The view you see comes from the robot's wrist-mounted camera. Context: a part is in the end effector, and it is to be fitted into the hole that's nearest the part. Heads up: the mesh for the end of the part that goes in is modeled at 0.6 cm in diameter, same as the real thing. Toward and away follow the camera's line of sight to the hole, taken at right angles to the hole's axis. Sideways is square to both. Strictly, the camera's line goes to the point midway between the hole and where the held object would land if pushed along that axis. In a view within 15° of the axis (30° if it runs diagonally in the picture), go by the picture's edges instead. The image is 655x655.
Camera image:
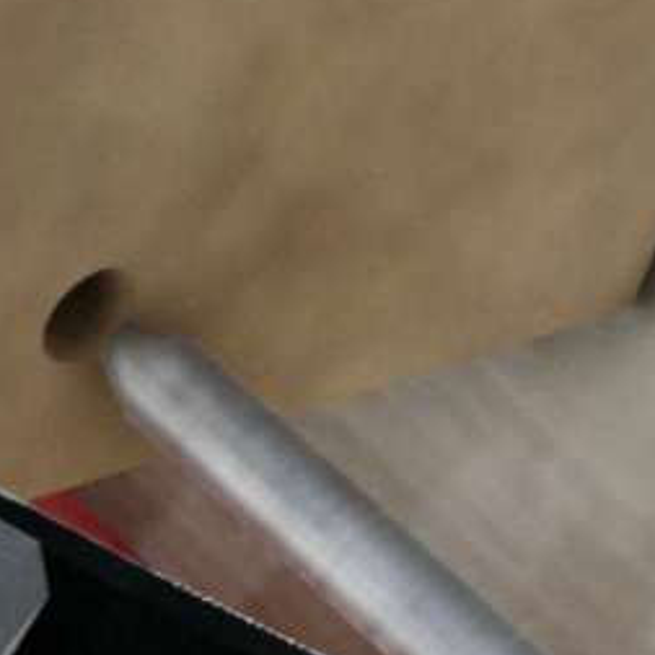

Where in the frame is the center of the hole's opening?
(89, 315)

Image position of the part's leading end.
(117, 339)

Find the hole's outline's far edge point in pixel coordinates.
(112, 335)

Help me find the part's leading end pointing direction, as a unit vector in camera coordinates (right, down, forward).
[-0.74, -0.61, 0.28]

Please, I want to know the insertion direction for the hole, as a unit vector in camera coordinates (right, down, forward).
[-0.74, -0.58, 0.33]

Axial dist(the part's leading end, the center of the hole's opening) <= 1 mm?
yes

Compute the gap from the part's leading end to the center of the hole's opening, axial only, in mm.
0.4 mm

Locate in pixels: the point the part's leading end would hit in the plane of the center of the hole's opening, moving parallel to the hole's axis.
(112, 335)

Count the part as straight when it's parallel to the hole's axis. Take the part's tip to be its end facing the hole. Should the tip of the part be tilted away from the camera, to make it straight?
Yes

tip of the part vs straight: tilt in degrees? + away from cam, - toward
-3°

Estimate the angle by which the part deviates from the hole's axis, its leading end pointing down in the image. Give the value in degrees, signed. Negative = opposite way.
-1

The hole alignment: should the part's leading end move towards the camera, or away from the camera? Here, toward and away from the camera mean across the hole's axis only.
towards

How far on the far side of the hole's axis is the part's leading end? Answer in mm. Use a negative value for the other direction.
3.3
